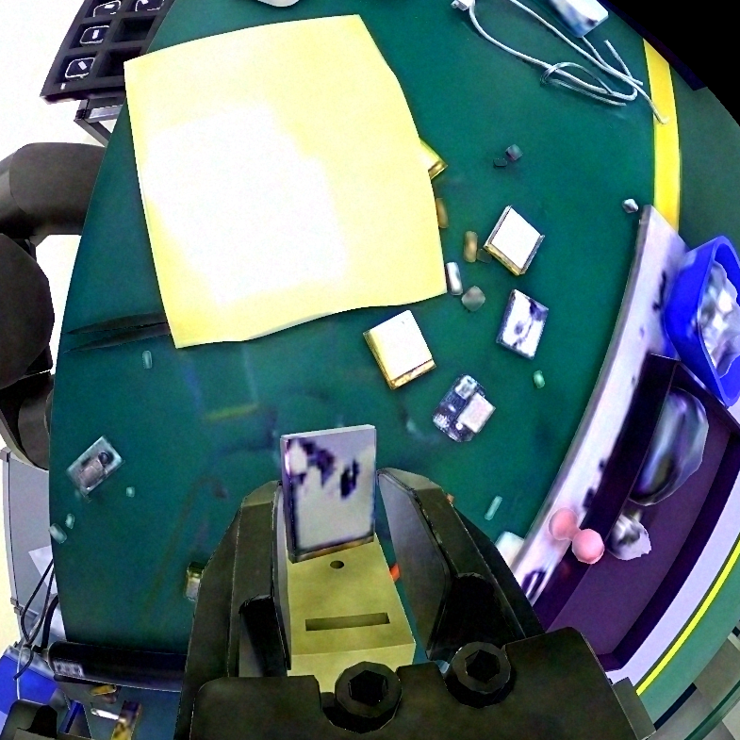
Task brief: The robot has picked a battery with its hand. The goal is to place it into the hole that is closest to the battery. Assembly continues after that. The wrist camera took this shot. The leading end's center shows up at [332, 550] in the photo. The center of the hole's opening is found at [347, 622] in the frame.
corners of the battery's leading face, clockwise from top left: [287, 557], [366, 536], [374, 542], [293, 564]
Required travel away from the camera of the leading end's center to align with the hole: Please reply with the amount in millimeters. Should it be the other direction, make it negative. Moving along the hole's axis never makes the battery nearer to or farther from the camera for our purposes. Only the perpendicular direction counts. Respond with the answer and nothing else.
+0.6
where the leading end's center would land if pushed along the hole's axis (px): [333, 623]
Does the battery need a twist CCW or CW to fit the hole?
It needs a 23° twist CW.
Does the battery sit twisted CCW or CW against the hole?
It sits twisted 23° CCW.
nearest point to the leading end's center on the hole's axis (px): [349, 549]
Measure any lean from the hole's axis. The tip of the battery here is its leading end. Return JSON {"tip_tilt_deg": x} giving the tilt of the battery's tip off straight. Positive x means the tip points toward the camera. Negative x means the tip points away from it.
{"tip_tilt_deg": 6}
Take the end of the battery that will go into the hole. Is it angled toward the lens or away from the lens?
Toward the lens
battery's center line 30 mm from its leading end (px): [330, 452]
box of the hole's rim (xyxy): [305, 611, 390, 631]
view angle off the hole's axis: 45°
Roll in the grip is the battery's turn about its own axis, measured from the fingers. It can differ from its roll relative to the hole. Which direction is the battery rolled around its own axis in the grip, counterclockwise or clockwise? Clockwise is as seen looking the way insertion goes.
counterclockwise
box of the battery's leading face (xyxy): [287, 536, 374, 564]
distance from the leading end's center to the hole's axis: 5.0 mm
